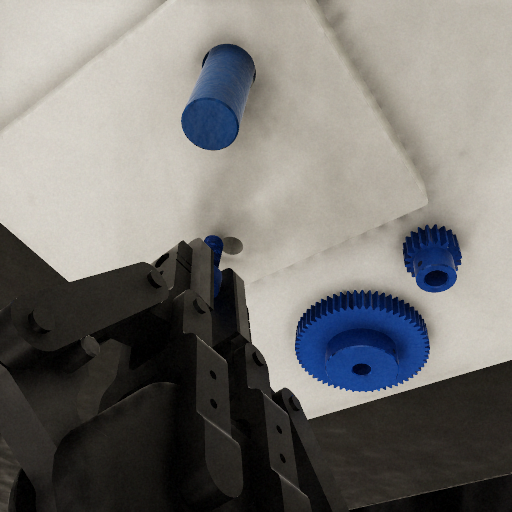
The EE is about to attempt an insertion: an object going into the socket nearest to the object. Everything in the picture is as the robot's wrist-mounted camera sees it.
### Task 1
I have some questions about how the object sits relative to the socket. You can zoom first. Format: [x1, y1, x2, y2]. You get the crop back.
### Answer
[150, 200, 260, 310]
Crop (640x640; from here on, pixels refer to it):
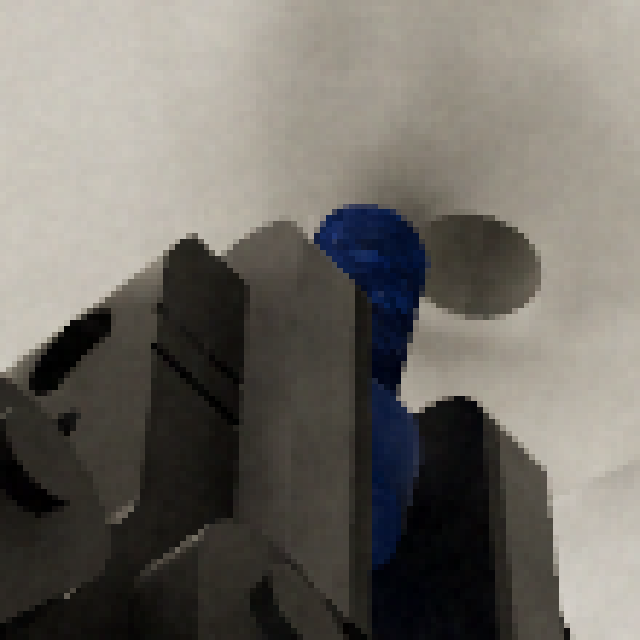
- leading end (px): [371, 250]
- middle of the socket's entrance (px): [473, 268]
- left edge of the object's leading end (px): [313, 236]
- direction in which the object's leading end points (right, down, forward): [0.10, -0.63, 0.77]
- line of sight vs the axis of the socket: 41 deg
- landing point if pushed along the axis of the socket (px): [379, 217]
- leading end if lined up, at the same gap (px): [466, 301]
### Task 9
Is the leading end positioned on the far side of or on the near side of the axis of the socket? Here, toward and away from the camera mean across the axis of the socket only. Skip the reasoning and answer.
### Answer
near side
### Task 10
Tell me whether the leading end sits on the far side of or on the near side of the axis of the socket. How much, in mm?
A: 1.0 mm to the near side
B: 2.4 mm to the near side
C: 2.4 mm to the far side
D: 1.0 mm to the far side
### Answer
B
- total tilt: 2 deg
